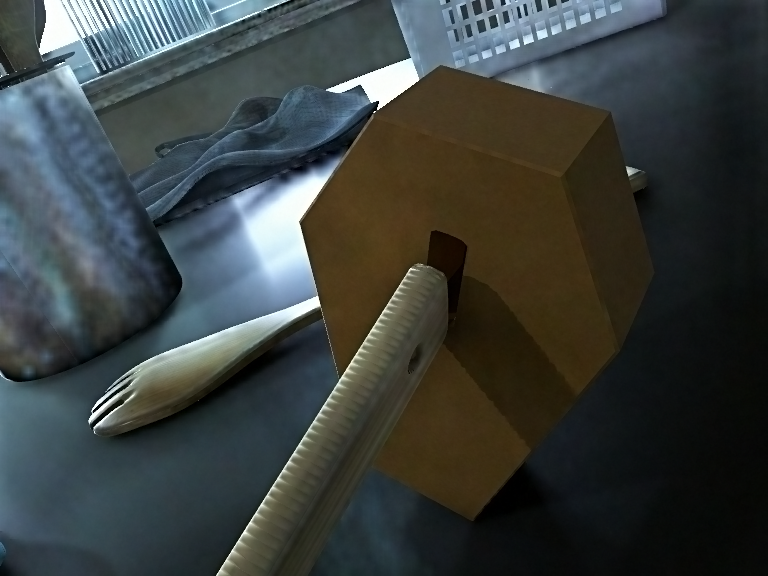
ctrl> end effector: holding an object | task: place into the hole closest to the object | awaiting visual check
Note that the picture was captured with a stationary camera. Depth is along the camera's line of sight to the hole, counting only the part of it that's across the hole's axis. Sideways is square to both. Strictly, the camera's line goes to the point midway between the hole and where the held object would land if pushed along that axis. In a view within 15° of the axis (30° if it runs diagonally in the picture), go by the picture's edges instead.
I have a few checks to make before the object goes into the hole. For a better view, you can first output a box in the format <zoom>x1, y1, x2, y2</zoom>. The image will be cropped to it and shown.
<zoom>160, 126, 610, 576</zoom>
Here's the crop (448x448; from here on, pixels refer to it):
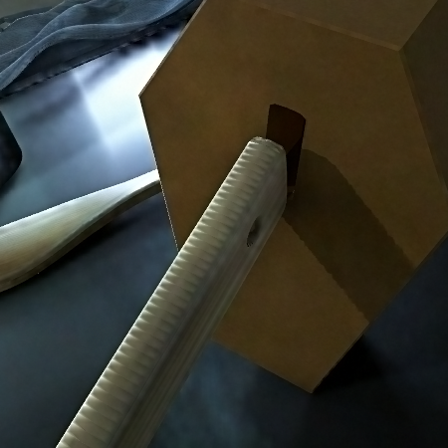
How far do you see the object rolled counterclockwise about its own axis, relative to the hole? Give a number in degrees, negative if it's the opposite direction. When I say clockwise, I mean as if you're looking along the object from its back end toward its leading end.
1
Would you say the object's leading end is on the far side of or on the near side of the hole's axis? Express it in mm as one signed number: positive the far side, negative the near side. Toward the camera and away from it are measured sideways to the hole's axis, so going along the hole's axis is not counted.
1.8
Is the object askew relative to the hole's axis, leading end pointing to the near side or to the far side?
near side
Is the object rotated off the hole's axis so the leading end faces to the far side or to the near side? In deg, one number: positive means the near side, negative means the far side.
13
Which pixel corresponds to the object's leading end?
(274,167)
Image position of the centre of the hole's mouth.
(281,154)
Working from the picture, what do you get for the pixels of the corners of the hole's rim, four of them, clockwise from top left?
(269,101), (306,115), (292,203), (259,189)
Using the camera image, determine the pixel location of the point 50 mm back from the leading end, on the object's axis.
(147,364)
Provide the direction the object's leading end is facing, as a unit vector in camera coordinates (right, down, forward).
[0.50, -0.72, 0.48]
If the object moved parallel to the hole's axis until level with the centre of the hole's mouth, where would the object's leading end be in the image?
(279,160)
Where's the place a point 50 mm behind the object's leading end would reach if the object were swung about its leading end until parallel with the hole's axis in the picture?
(139,331)
